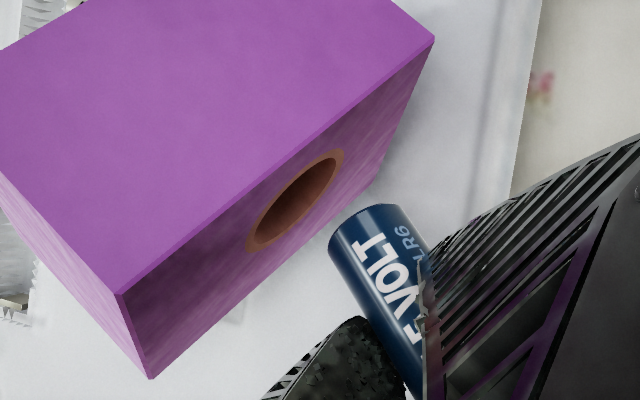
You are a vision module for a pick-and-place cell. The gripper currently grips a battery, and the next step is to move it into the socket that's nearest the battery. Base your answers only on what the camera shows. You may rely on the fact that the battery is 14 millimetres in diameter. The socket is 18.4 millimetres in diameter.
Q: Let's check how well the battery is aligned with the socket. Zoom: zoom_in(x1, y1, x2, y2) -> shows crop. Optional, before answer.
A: zoom_in(160, 50, 510, 400)
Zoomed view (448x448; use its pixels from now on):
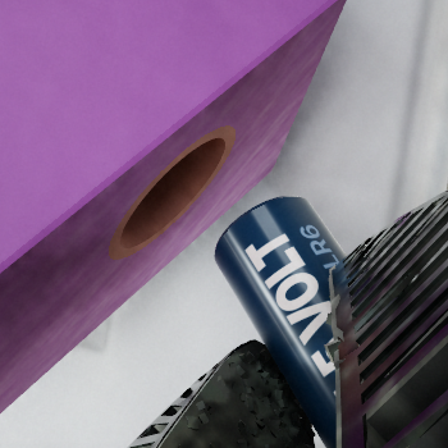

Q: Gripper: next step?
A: Swing the battery's back end 13° up in the image and 18° away from the camera, pivoting on its leading end. Move the battery 4.2 mm down in the image and 3.2 mm toward the camera. Then push it straight in.
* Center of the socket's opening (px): (173, 194)
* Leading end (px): (260, 229)
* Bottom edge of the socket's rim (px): (123, 248)
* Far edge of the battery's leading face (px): (274, 248)
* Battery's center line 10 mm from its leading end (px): (301, 292)
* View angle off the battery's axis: 63°
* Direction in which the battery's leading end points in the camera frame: [-0.45, -0.73, 0.51]

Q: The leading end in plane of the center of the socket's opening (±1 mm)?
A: No
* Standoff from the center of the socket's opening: 10.6 mm
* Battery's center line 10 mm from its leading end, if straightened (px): (319, 284)
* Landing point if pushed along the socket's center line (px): (201, 174)
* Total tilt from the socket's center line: 22°
